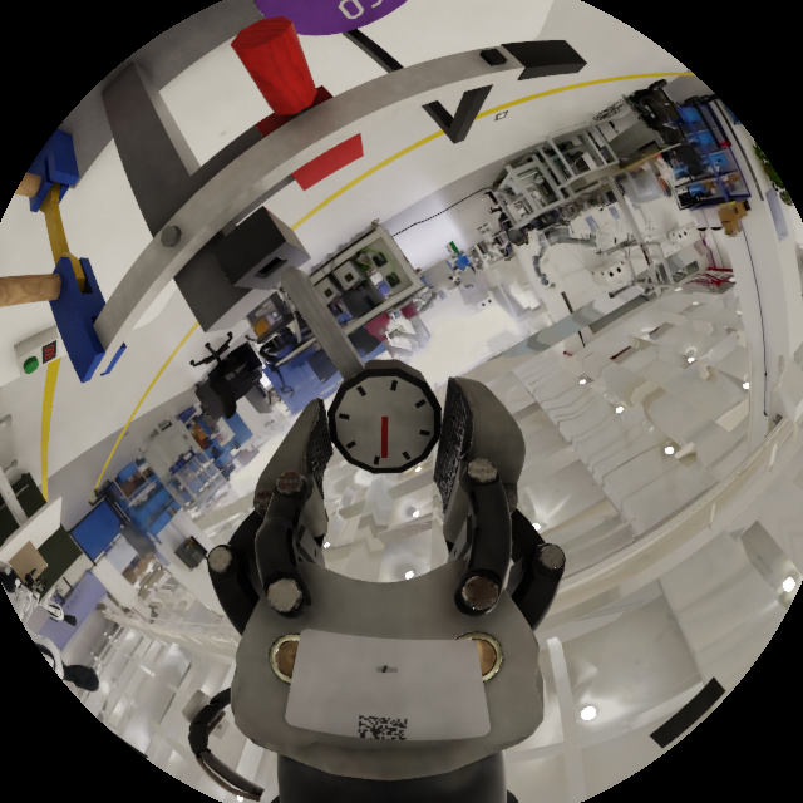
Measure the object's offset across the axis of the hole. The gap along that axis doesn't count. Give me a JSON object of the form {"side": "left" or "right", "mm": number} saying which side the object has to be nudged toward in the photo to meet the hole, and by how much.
{"side": "left", "mm": 5}

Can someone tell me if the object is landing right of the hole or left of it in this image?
It's landing right of it.

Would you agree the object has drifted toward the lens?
Yes

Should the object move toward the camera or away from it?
away

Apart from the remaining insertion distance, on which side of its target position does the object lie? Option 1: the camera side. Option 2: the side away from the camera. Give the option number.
1
